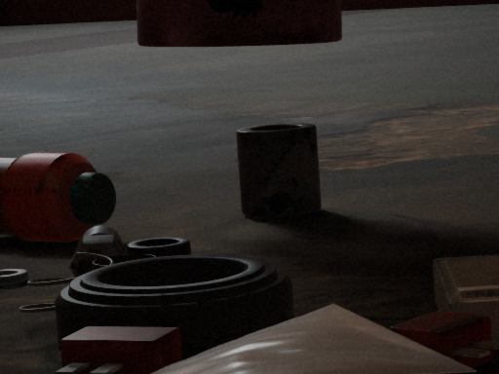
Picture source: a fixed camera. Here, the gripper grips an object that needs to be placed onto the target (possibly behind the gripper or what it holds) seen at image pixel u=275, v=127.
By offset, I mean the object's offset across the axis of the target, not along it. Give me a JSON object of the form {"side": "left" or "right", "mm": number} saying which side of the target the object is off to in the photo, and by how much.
{"side": "left", "mm": 10.3}
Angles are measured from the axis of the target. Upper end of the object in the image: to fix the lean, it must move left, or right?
left
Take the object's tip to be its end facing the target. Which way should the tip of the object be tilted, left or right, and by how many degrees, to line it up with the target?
Right, 2.7 degrees
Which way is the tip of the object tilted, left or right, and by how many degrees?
Left, 2.7 degrees
